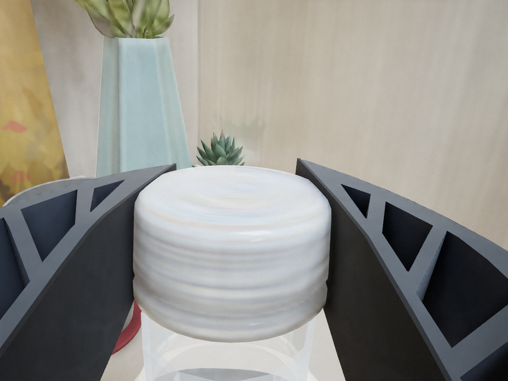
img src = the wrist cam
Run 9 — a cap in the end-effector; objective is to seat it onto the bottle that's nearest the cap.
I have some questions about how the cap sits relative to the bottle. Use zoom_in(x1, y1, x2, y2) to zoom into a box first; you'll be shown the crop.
zoom_in(100, 101, 380, 381)
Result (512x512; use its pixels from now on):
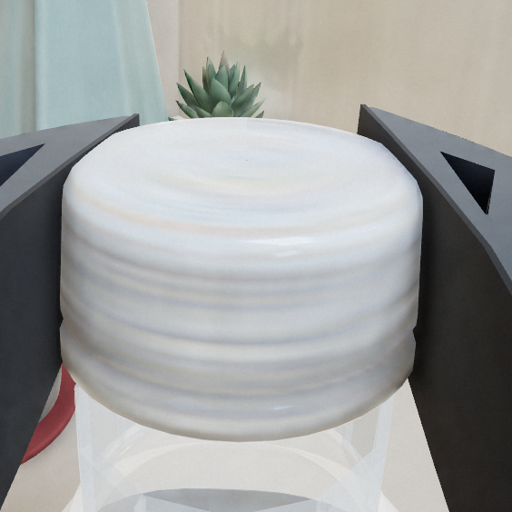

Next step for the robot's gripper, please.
Swing the cap's back end 6° to the near side, pivoting on its lower end. Shift the cap 6.9 mm to the near side. Then guide it straight on.

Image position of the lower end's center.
(241,327)

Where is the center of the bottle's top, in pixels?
(235,390)

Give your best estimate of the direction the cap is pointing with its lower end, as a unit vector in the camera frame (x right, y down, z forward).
[-0.05, 0.95, 0.32]

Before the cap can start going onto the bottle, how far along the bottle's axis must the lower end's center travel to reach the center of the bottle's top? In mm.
3.4 mm

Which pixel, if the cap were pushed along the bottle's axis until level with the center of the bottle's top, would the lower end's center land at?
(240,350)

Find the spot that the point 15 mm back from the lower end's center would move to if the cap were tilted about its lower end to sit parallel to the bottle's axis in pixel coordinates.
(245,215)

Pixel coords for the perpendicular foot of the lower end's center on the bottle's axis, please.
(236,366)
